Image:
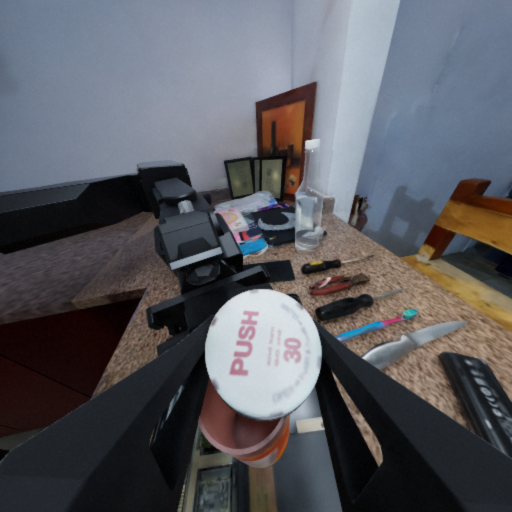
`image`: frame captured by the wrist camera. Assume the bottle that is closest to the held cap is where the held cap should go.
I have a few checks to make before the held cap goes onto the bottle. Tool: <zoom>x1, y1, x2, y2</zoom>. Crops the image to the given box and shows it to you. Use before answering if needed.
<zoom>140, 272, 380, 512</zoom>
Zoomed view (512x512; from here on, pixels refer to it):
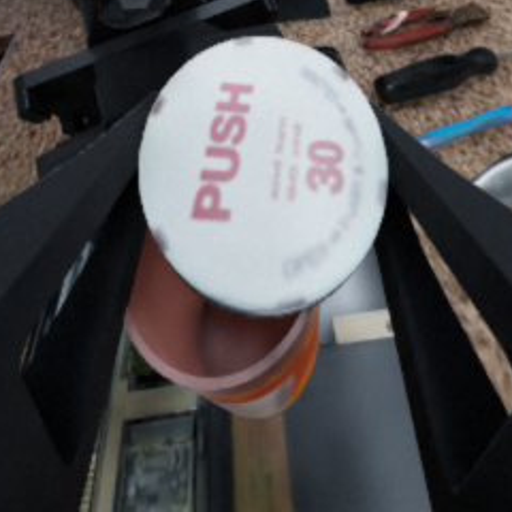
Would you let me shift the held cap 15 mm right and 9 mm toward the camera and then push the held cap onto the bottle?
Not yet. That move goes the wrong way. Tilt the held cap's top 13 degrees away from the camera, pivoting on its leading end. Move the held cap 15 mm left and 9 mm toward the camera. Then guide it straight on.
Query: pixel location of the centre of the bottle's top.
(218, 233)
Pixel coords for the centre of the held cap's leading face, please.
(261, 158)
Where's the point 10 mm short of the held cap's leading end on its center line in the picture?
(261, 147)
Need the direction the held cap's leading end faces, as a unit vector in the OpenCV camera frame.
[0.02, 0.67, 0.74]
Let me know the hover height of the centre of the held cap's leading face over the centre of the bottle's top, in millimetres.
9 mm
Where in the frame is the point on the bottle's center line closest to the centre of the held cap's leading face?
(212, 219)
